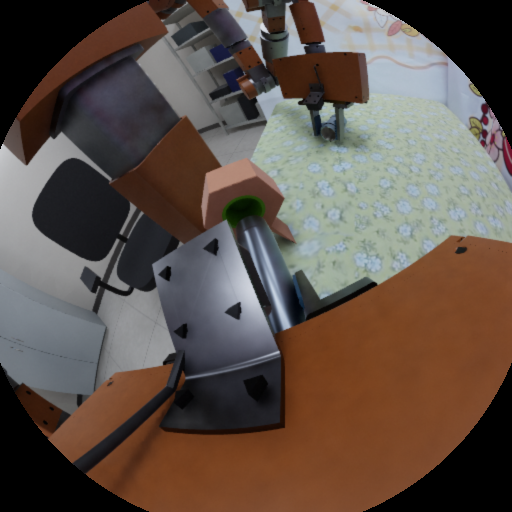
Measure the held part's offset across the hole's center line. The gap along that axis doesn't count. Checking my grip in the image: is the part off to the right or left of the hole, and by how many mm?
Right, 1.7 mm
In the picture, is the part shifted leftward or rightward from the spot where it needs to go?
It's shifted rightward.
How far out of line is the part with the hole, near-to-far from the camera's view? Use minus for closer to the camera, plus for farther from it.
+6.4 mm
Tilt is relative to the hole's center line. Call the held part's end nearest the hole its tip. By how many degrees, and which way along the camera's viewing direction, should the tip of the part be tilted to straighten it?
2° toward the camera
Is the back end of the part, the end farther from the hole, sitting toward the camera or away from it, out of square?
Toward the camera
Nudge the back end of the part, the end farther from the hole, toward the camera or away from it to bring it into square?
Away from it
